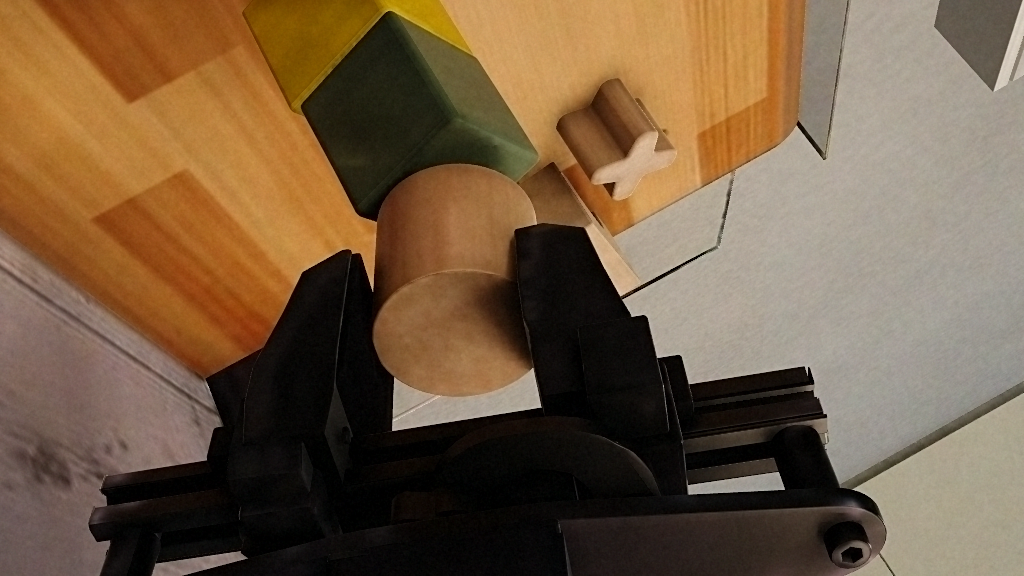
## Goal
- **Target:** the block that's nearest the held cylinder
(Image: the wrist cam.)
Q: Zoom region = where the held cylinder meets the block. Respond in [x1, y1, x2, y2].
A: [220, 0, 640, 420]
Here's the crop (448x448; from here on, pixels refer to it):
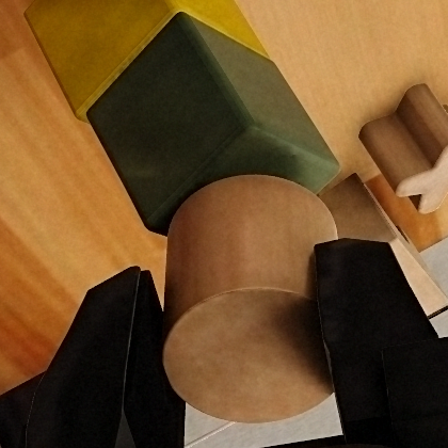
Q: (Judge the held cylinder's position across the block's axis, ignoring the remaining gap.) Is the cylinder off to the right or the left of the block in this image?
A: The left
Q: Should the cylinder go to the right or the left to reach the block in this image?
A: The right
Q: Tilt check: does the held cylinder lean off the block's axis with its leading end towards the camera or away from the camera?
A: Away
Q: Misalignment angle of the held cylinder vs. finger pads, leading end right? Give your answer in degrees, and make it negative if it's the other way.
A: 0
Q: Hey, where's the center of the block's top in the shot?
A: (248, 201)
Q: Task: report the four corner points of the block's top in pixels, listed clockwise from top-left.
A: (143, 233), (252, 126), (347, 170), (244, 265)
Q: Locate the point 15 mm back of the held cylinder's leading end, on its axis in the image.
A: (254, 301)
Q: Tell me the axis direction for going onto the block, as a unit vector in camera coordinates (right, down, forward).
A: [-0.44, -0.77, 0.45]
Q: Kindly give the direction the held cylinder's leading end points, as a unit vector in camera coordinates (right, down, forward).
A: [-0.06, -0.66, 0.75]
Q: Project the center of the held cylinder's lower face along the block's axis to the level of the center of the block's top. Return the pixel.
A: (232, 207)
